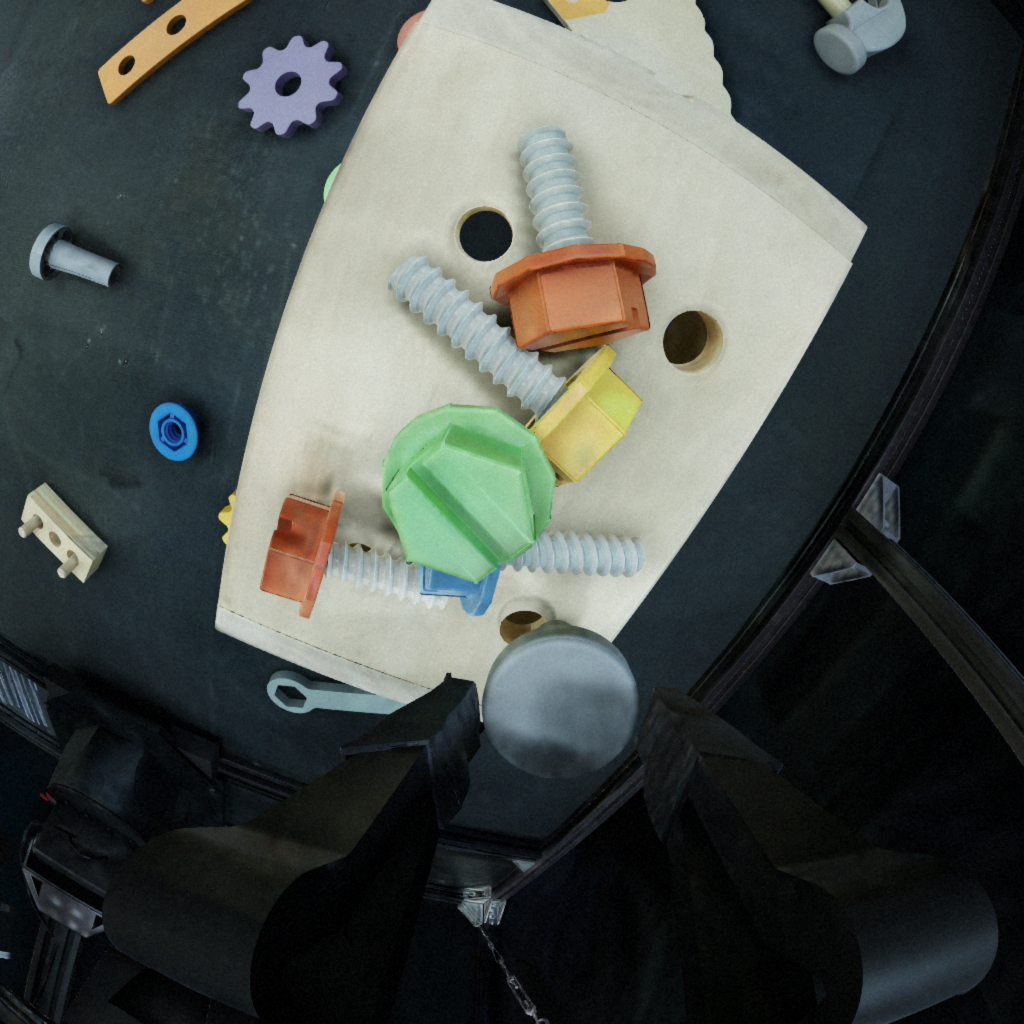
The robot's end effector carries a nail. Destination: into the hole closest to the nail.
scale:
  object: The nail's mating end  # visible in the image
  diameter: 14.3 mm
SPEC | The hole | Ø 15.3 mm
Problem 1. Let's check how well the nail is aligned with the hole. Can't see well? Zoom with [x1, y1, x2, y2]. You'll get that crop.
[440, 560, 730, 850]
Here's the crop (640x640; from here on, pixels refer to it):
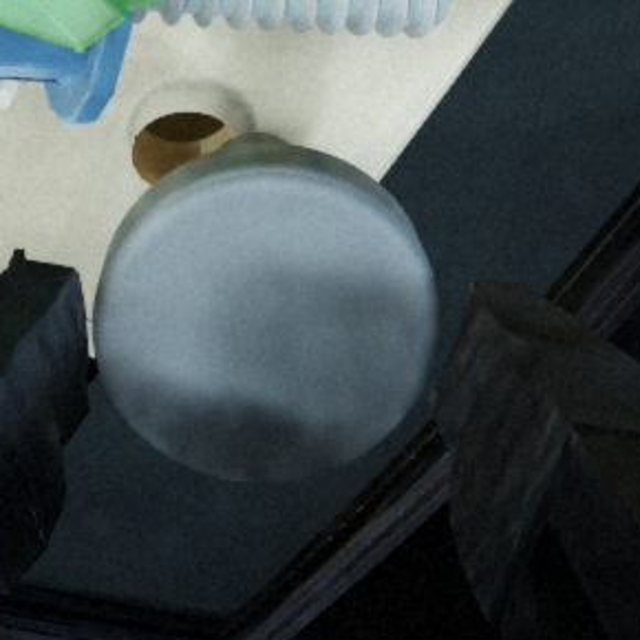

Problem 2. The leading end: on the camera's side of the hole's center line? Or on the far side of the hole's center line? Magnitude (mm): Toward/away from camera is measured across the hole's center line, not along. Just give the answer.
0.1 mm to the camera's side

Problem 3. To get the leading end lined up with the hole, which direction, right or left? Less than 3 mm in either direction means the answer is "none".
left

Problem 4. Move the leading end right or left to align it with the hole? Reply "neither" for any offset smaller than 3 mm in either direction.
left

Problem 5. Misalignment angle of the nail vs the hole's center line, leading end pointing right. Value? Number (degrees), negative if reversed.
1.7

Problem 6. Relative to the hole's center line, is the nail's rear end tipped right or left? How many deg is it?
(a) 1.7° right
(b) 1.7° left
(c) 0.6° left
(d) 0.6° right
b

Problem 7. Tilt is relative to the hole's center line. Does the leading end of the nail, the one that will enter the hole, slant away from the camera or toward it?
away

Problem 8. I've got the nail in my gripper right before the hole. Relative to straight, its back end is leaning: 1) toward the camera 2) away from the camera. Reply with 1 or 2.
1

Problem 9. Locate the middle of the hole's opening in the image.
x=185, y=154

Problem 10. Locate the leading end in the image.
x=255, y=180

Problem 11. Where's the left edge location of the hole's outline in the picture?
x=131, y=158

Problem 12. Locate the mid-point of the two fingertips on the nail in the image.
x=265, y=317

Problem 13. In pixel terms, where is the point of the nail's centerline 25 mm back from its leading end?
x=259, y=237

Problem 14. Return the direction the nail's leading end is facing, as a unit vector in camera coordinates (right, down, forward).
[0.06, -0.02, 1.00]

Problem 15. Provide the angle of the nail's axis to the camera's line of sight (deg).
15.5

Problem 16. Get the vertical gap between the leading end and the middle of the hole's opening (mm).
7.0

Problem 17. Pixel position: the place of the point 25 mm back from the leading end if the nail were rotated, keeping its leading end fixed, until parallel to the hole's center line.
x=271, y=317
